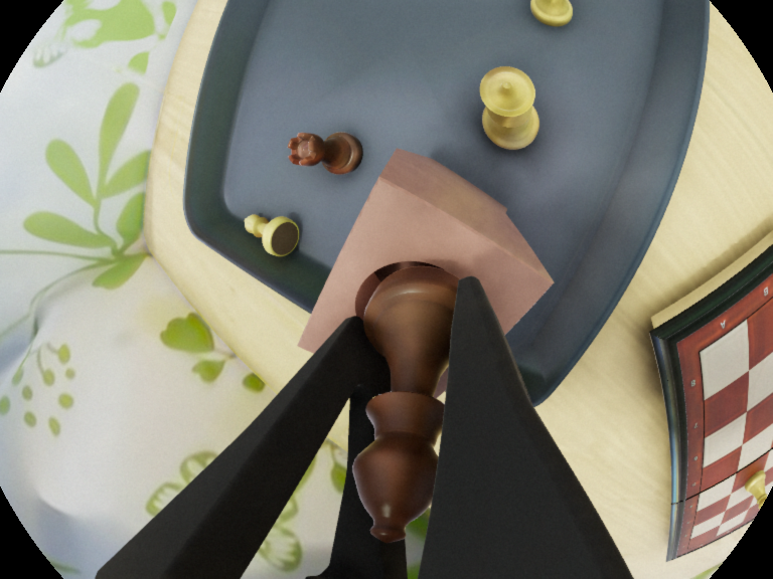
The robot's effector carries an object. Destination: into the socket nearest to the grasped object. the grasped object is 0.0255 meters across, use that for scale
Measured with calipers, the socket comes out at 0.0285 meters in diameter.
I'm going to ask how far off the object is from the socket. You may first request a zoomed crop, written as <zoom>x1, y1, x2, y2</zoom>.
<zoom>190, 119, 650, 579</zoom>
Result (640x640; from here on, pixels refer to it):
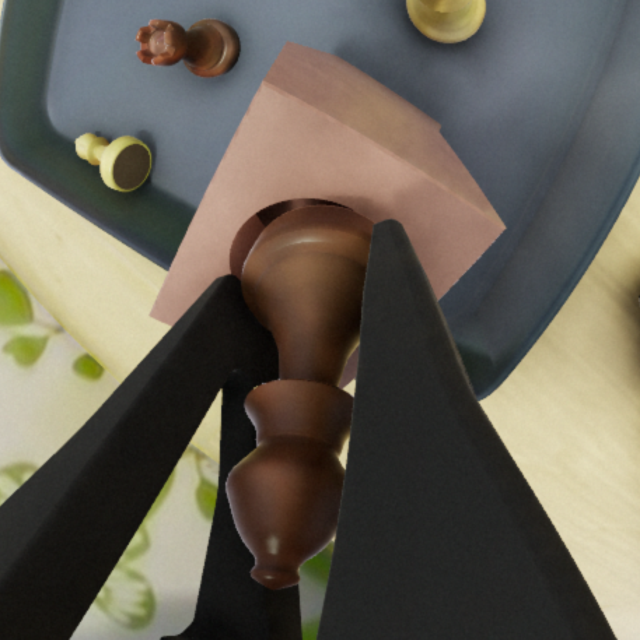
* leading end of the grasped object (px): [325, 264]
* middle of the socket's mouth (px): [307, 268]
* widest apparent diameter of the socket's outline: 158 px
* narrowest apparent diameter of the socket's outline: 126 px
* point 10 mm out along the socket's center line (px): [305, 306]
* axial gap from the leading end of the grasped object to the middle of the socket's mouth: 3 mm
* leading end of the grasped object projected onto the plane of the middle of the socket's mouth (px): [325, 253]
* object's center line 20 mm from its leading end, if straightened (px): [324, 356]

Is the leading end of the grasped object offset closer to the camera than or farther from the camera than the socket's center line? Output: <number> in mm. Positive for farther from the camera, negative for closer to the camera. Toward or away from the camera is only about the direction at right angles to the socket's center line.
-3

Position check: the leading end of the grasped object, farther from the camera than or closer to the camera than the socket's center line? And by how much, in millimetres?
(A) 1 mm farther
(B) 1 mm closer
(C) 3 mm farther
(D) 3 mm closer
D

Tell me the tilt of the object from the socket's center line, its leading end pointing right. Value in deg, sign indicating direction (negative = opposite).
+4

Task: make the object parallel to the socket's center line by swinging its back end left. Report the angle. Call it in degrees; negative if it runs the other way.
-4

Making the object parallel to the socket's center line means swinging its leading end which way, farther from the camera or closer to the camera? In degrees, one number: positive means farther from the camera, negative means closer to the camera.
+1
